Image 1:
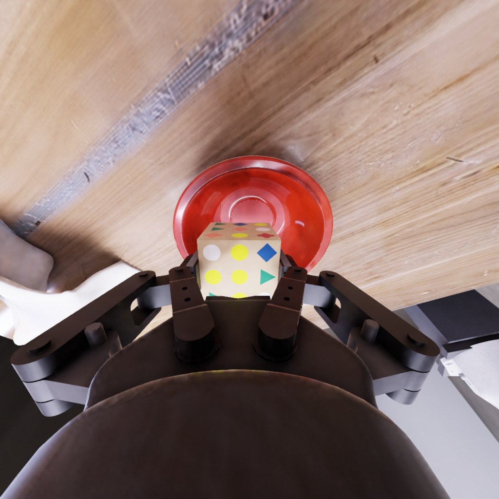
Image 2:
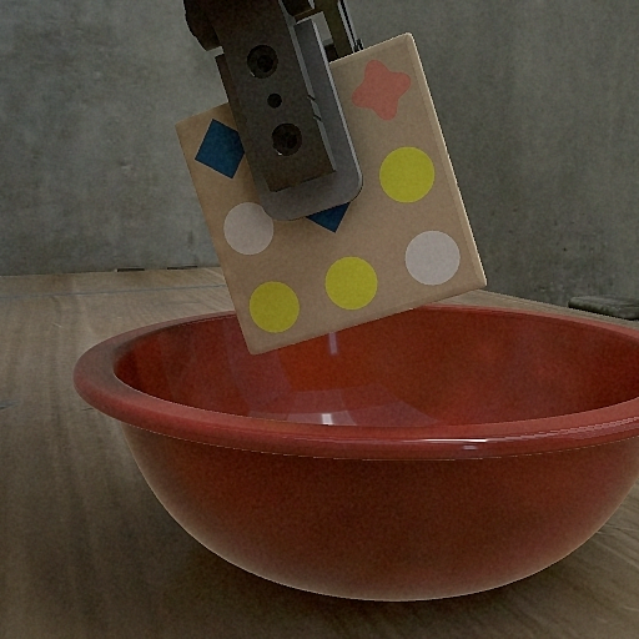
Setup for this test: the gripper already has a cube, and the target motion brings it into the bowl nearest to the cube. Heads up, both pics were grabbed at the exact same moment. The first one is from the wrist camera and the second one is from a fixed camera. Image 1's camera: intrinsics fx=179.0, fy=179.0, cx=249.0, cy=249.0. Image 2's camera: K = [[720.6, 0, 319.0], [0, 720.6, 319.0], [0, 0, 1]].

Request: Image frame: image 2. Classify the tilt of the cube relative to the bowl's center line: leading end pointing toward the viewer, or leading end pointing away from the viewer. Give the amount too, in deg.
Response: toward, 3°

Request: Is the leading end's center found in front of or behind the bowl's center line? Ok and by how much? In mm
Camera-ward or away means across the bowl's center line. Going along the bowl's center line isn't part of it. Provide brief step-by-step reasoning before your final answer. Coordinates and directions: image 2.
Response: Image 2: leading end at [378, 308], bowl at [381, 343]
Image 1: leading end at [240, 249], bowl at [252, 242]
Let g be the gap along the axis, d the offset away from image 2's camera, and s the offset to the right in image 2
s ≈ -0.7 mm
In image 2 it looks 9.2 mm out along the axis: 0.98 g + 0.2 d = 9.2
In image 1 it looks -13.1 mm across the axis (right is positive): 1.0 d + 0.04 s = -13.1
Solving: g = 12.1 mm, d = -13.1 mm
=> in front, 13.1 mm

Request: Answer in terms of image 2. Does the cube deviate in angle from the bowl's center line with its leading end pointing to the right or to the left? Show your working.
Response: Leading end at [378, 308]
20 mm back along its center line: [355, 235]
If it were straight, that would be at [379, 231]
The difference has a component of 23.4 px to the left
At about 3.89 px/mm, that's 23.4 / 3.89 = 6.0 mm
Its back end leans asin(6.0 / 20) = 17° that way, so its leading end points to the right
=> right
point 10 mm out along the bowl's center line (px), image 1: [253, 248]
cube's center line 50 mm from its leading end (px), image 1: [239, 272]
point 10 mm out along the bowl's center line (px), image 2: [381, 308]
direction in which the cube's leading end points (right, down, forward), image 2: [0.30, 0.95, 0.08]
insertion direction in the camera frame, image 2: [0.01, 0.99, 0.17]
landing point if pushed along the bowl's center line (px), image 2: [378, 353]
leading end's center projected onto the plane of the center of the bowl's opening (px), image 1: [240, 242]
